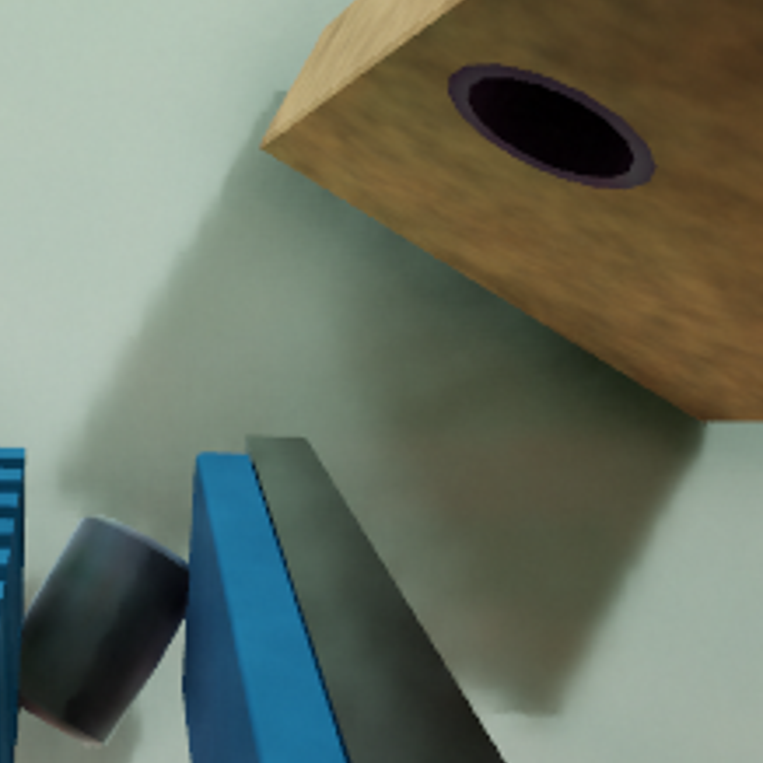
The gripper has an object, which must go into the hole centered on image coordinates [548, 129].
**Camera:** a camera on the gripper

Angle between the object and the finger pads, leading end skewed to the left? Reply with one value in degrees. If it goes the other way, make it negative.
-28
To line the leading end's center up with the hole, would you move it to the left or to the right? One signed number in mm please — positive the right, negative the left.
+8.6
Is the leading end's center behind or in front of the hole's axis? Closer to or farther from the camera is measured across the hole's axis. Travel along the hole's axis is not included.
behind
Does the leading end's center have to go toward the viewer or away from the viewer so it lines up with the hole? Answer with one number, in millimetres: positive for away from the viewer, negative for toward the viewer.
-8.9
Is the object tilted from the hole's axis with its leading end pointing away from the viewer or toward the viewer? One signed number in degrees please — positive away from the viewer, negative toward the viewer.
+7
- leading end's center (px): (146, 544)
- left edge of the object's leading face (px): (86, 509)
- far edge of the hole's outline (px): (528, 156)
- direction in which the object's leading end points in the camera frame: [0.50, -0.85, 0.14]
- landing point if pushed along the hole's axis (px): (388, 111)
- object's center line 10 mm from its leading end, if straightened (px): (66, 687)
